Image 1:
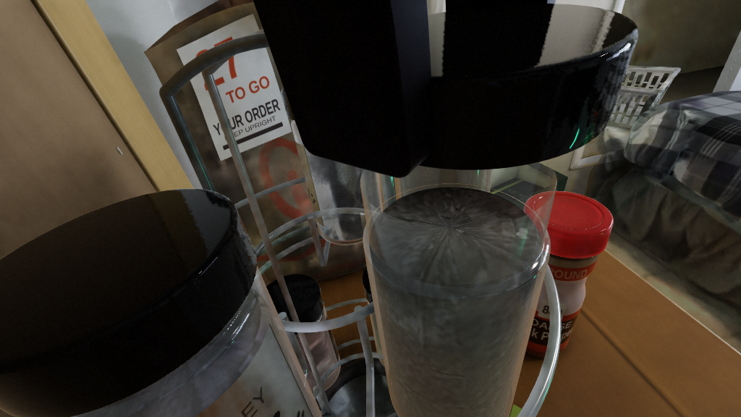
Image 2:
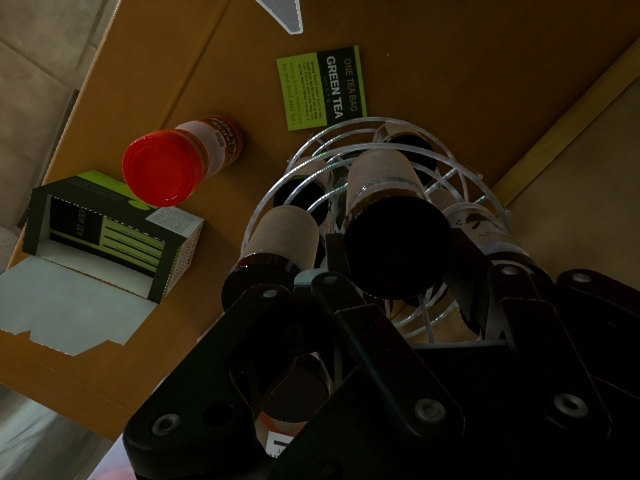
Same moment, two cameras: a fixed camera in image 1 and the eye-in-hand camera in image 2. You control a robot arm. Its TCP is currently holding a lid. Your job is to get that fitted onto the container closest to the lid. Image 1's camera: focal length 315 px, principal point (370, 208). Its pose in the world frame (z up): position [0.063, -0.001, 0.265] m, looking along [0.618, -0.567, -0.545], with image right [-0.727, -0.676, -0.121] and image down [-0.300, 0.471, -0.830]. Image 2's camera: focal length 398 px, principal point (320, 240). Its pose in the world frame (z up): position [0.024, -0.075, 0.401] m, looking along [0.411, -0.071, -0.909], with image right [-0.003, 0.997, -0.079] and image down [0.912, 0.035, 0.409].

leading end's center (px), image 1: (467, 105)
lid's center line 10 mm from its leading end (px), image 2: (396, 248)
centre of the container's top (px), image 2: (389, 220)
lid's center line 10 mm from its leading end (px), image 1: (470, 48)
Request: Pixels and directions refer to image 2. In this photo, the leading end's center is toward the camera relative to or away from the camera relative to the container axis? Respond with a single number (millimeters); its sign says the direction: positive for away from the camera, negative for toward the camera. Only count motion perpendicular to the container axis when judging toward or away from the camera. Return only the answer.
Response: -2.6
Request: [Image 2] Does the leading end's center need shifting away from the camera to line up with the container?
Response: yes
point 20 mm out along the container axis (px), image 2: (393, 237)
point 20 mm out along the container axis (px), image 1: (452, 146)
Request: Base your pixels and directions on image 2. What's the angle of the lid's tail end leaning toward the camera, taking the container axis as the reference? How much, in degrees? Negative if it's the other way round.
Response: 2
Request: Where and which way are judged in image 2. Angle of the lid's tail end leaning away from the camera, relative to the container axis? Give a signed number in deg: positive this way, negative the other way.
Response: -2
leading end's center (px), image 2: (392, 240)
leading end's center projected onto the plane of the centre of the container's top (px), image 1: (462, 224)
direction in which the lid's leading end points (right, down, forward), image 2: [-0.02, -0.36, 0.93]
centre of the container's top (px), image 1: (450, 224)
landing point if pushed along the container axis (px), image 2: (387, 216)
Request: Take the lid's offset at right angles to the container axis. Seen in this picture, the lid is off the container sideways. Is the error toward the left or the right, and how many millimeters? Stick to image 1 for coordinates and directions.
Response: Toward the right, 2.7 mm
